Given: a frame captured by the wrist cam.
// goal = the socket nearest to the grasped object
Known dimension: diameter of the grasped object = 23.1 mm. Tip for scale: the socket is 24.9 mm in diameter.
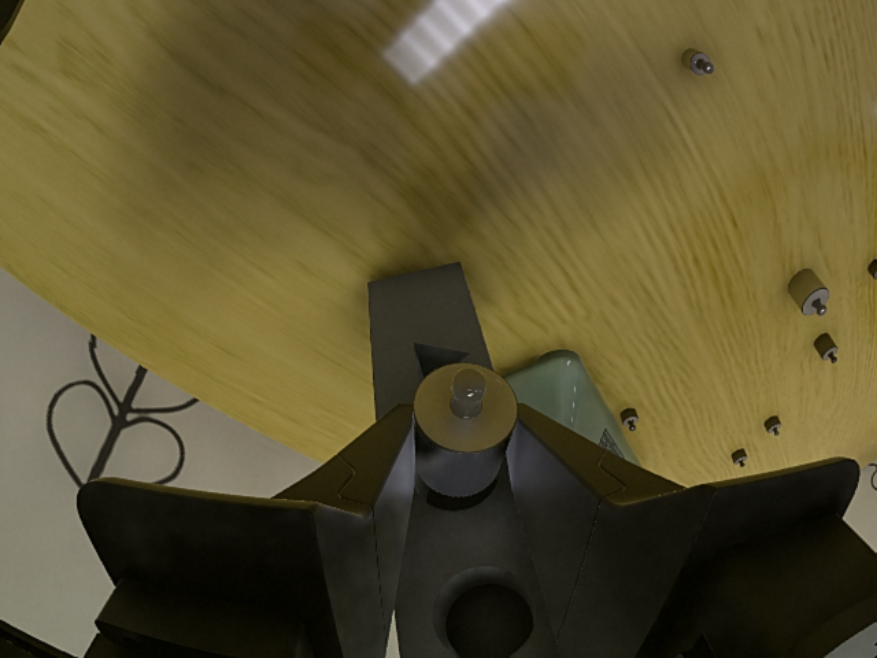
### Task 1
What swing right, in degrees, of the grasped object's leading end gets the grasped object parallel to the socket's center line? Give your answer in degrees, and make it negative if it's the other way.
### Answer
+10

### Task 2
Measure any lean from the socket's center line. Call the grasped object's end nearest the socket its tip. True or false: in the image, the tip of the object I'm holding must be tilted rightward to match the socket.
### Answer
True

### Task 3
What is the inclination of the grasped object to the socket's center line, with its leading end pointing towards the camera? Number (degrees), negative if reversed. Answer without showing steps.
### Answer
-6

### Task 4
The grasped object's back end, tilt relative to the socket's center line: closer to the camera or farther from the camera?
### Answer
closer

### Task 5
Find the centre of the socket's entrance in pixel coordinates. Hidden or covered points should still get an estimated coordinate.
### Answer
(455, 469)

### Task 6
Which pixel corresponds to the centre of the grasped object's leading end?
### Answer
(457, 456)

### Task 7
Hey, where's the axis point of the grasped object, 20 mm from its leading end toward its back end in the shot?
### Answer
(463, 420)

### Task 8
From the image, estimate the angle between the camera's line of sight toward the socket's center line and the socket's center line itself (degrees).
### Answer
27

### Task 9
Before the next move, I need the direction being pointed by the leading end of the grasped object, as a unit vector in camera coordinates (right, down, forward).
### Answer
[-0.03, 0.65, 0.76]

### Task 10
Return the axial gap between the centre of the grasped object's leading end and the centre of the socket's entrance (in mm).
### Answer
7.7

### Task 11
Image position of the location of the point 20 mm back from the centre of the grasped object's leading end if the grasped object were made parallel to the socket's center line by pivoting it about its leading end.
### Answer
(446, 415)

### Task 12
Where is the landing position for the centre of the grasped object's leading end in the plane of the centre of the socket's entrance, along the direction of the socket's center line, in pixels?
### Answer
(461, 469)
